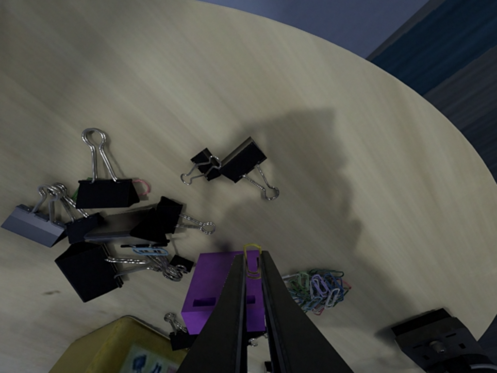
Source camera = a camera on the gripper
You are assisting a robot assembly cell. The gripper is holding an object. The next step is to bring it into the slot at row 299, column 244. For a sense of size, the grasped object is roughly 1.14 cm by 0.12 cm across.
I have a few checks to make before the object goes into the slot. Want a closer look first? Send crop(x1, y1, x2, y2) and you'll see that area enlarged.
crop(200, 210, 330, 340)
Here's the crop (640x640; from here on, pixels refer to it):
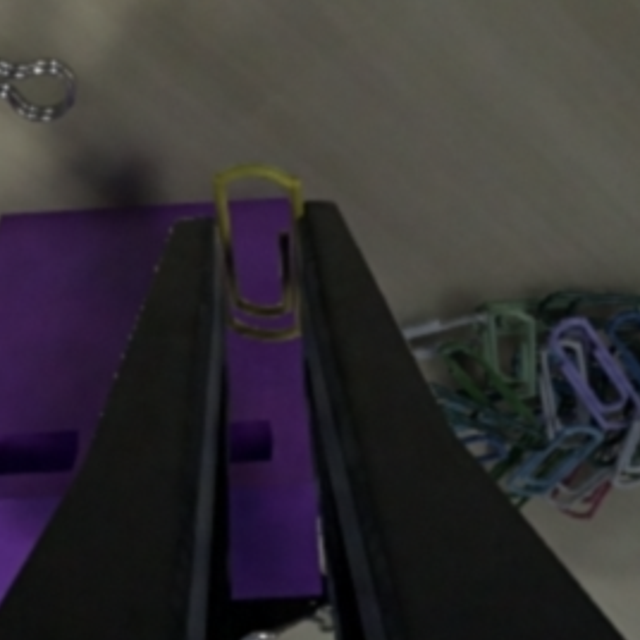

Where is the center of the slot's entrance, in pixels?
(217, 442)

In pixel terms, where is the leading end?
(264, 337)

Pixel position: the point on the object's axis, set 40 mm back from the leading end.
(249, 173)

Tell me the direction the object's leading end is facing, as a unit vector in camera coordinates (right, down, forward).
[0.06, 0.79, 0.62]

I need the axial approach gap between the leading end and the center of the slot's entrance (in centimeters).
1.2 cm

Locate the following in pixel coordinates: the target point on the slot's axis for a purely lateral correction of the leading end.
(209, 385)

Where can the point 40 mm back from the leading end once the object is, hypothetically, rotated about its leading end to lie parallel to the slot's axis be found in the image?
(245, 109)

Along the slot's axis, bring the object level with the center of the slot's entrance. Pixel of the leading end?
(269, 394)

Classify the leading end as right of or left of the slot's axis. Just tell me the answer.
right

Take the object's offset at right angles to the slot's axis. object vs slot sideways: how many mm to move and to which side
8 mm, left

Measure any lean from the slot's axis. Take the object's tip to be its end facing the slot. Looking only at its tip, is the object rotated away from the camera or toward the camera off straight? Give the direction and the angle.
Away from the camera, 13°

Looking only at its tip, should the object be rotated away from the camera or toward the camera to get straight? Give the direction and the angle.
Toward the camera, 13°

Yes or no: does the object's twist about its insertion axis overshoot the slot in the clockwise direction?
Yes

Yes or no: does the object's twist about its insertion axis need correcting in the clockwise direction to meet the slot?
No

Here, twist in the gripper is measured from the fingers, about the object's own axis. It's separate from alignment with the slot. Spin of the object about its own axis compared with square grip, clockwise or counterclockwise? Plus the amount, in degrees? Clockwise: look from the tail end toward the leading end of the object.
clockwise, 10°

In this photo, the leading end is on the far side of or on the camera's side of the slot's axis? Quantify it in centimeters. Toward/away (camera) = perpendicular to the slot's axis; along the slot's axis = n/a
far side, 0.6 cm

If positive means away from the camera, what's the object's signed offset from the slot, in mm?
+6 mm

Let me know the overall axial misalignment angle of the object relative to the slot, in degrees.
13°
